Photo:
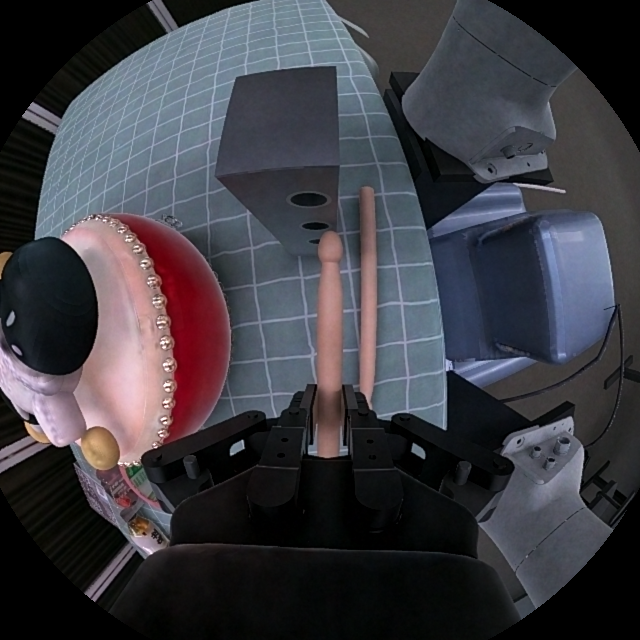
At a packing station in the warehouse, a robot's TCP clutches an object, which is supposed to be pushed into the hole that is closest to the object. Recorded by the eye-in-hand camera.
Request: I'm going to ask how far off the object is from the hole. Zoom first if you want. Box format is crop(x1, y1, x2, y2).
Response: crop(240, 220, 370, 350)
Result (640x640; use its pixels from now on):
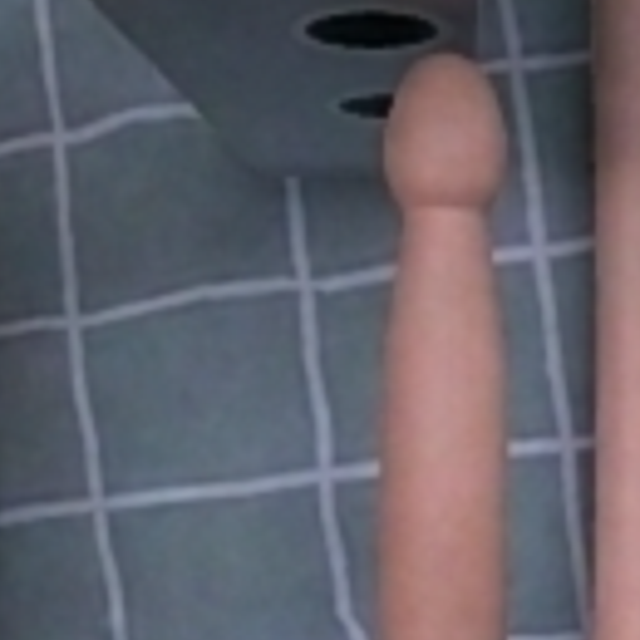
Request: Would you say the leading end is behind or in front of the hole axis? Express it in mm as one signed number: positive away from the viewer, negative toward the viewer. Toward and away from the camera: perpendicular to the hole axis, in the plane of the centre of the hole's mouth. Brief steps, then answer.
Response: Leading end at [445, 55], hole at [371, 31]
Gap along the axis ≈ 3.6 mm
Pushed straight in, it lands at [445, 26]
Its miss has a component of 5.5 px toward the viewer
Scale that way ≈ 2.41 px/mm
Offset = 5.5 / 2.41 = 2.3 mm
Final answer: -2.3
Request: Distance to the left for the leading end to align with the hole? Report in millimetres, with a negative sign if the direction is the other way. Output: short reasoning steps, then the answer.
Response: Leading end at [445, 55], hole at [371, 31]
Gap along the axis ≈ 3.6 mm
Pushed straight in, it lands at [445, 26]
Its miss has a component of 73.6 px to the right
Scale that way ≈ 8.53 px/mm
Offset = 73.6 / 8.53 = 8.6 mm
Final answer: 8.6
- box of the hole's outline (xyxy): [305, 11, 438, 48]
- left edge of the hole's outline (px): [305, 31]
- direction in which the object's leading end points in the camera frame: [0.00, -0.99, -0.12]
